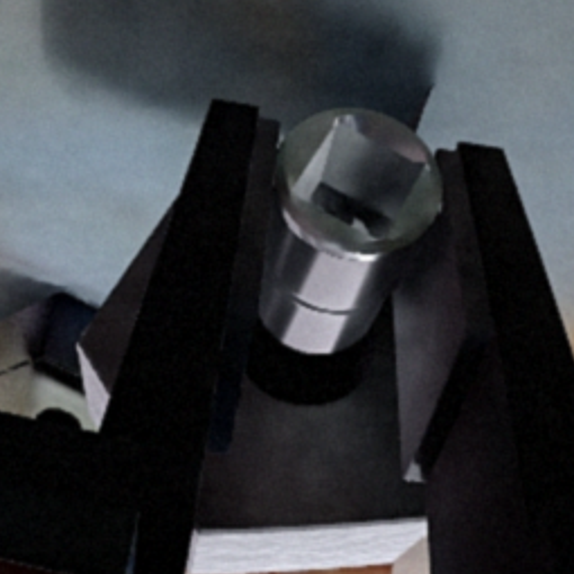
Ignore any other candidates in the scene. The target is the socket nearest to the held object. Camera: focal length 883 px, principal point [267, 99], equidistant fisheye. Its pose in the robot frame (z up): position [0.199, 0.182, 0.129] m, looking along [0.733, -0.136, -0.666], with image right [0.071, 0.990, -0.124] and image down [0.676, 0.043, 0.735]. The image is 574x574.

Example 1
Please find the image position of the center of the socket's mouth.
[304, 339]

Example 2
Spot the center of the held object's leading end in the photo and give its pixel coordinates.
[316, 297]

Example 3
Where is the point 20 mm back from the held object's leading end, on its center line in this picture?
[336, 241]

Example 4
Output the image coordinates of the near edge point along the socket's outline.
[283, 401]

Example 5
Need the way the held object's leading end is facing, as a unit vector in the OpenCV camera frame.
[-0.10, 0.59, 0.80]

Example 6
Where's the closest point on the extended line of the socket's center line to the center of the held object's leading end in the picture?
[312, 316]

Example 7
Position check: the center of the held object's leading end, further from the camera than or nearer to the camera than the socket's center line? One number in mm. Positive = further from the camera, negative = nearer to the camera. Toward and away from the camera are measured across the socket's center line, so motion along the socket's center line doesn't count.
+4

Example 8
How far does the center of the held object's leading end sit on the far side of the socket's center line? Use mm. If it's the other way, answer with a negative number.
+4

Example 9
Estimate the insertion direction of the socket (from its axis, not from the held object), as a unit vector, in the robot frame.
[0.98, -0.18, 0.00]

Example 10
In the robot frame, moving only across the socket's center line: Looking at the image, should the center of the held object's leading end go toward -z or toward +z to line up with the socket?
+z

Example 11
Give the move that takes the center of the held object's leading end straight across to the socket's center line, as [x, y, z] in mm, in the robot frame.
[0.0, -0.2, 3.5]
